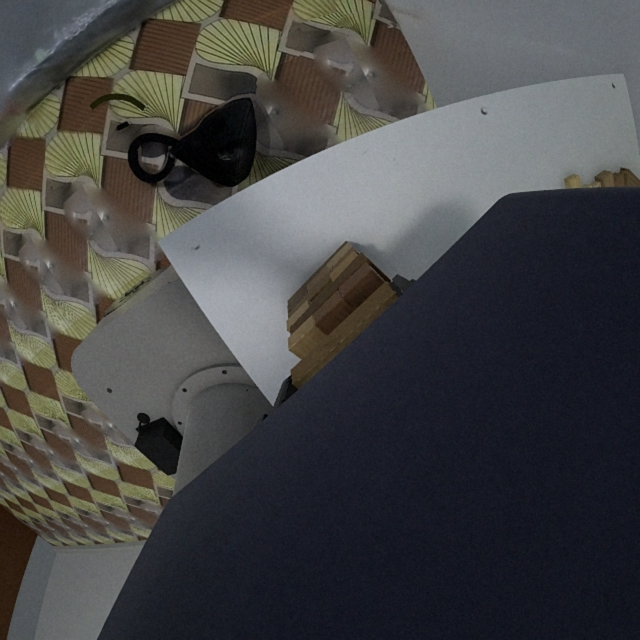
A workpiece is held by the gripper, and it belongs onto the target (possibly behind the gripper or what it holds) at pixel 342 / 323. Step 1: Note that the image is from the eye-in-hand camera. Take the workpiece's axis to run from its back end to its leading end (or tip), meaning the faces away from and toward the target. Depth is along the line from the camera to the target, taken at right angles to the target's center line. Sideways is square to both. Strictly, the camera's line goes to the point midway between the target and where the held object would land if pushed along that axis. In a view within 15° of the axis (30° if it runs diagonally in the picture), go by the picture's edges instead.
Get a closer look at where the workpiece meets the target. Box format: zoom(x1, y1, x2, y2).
zoom(250, 220, 430, 400)
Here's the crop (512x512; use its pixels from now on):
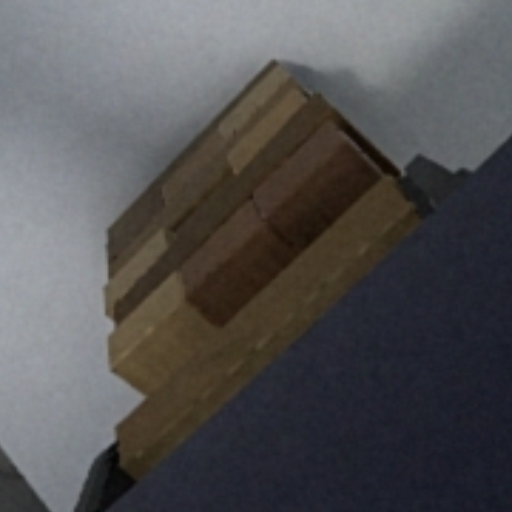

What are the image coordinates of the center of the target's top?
[263, 294]

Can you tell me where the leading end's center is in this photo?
[285, 341]

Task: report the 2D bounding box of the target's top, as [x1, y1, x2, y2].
[182, 219, 342, 363]

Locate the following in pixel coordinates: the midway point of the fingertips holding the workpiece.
[280, 349]

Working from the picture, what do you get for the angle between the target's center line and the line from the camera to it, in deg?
30

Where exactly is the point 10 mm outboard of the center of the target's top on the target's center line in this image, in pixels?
[273, 319]

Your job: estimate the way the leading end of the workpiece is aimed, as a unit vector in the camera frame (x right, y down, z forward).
[-0.13, -0.47, 0.87]

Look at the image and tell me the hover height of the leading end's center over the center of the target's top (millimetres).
21

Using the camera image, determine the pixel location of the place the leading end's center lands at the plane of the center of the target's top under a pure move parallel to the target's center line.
[263, 286]

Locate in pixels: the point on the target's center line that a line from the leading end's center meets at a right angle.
[285, 349]

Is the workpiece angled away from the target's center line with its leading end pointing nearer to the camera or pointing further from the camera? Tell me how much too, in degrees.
1° nearer

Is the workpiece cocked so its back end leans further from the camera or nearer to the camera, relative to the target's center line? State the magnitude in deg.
1° further

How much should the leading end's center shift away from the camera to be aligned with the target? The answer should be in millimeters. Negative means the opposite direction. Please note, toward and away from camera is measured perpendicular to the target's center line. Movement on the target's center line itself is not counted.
+2

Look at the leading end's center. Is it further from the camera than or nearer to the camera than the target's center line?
Nearer

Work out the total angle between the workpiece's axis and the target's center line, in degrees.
1
